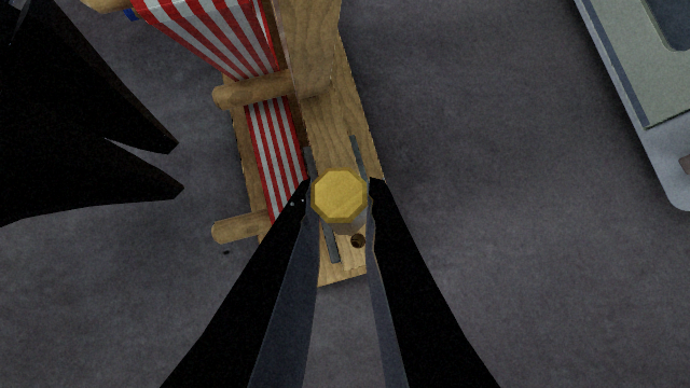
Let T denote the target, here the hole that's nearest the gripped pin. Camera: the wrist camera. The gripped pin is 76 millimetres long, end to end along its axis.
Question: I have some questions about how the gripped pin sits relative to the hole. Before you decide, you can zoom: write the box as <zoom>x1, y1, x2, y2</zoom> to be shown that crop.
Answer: <zoom>300, 170, 410, 280</zoom>
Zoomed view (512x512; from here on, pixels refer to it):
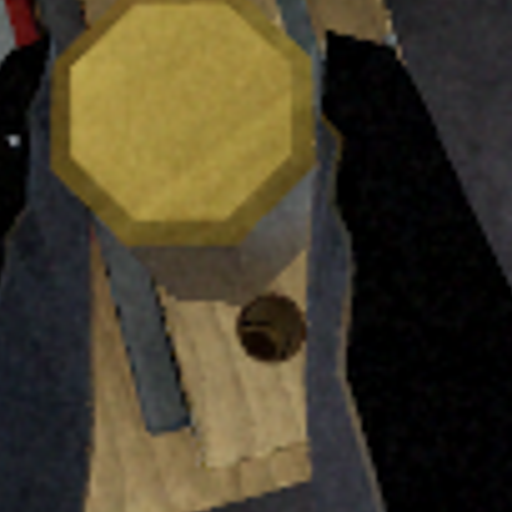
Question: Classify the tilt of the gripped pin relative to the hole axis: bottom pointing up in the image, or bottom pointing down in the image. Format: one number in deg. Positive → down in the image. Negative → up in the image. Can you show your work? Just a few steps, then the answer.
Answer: Bottom at (236, 274)
50 mm back along its center line: (210, 195)
If it were straight, that would be at (268, 175)
The difference has a component of 20.1 px down in the image
At about 16.5 px/mm, that's 20.1 / 16.5 = 1.2 mm
Its tail end leans asin(1.2 / 50) = 1° that way, so its bottom points up in the image
So: -1
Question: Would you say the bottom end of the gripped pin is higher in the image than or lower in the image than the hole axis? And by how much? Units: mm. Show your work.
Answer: Bottom at (236, 274), hole at (272, 327)
Gap along the axis ≈ 31.4 mm
Pushed straight in, it lands at (226, 307)
Its miss has a component of 20.0 px up in the image
Scale that way ≈ 9.05 px/mm
Offset = 20.0 / 9.05 = 2.2 mm
So: higher, 2.2 mm
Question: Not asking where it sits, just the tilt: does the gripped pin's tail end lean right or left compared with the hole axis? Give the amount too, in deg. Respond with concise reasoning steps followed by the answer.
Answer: Bottom at (236, 274)
50 mm back along its center line: (210, 195)
If it were straight, that would be at (268, 175)
The difference has a component of 58.1 px left
At about 16.72 px/mm, that's 58.1 / 16.72 = 3.5 mm
Its tail end leans asin(3.5 / 50) = 4° that way, so its bottom points right
So: left, 4°
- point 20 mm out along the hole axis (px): (284, 310)
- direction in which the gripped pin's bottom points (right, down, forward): [0.05, 0.20, 0.98]
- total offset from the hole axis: 5.5 mm
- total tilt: 4°
